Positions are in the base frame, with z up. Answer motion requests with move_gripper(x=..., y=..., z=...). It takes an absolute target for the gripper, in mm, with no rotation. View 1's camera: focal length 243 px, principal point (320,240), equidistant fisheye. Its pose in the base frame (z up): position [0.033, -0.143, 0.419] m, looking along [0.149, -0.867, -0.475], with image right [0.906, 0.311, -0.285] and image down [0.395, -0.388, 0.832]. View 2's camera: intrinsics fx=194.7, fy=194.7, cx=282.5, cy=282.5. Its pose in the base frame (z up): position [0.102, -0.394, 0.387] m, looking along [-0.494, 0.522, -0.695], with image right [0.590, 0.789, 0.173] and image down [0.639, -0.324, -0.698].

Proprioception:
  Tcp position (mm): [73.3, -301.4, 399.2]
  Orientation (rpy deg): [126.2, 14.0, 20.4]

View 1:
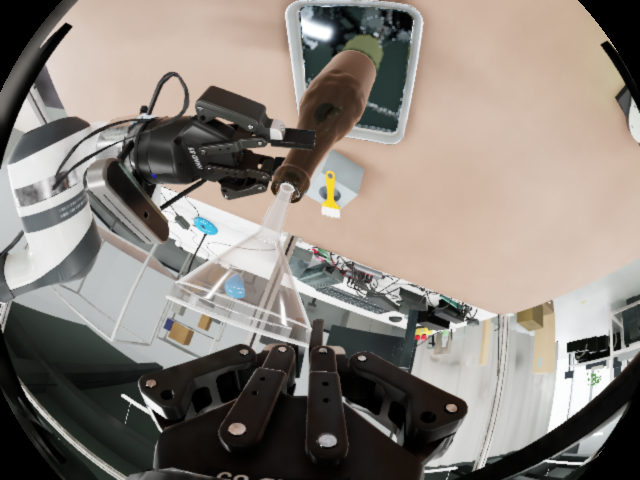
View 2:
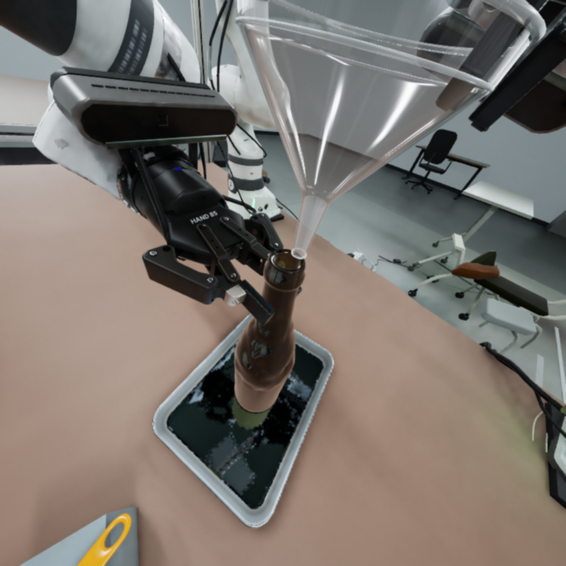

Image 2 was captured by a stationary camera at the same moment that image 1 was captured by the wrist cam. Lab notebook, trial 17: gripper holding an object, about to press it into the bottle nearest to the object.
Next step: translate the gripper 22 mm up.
move_gripper(x=73.3, y=-301.4, z=421.2)

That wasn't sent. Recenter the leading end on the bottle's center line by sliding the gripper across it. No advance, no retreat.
move_gripper(x=73.2, y=-311.8, z=399.2)

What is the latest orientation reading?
[126.2, 14.0, 20.4]
